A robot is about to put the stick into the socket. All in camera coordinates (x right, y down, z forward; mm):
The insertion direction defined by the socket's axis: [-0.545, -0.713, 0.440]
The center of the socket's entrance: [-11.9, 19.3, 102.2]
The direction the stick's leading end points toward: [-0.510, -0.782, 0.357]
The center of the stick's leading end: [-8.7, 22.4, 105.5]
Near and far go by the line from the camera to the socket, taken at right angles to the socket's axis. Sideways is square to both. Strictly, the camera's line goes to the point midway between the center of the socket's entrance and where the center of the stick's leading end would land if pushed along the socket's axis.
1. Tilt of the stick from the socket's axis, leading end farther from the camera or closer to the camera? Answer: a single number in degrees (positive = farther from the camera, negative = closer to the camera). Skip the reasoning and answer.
-6
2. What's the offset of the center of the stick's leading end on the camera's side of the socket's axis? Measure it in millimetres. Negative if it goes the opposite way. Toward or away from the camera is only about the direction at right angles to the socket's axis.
-4.6
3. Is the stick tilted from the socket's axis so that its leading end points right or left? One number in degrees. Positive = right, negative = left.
+3
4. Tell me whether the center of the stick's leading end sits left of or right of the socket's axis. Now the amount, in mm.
1.6 mm right
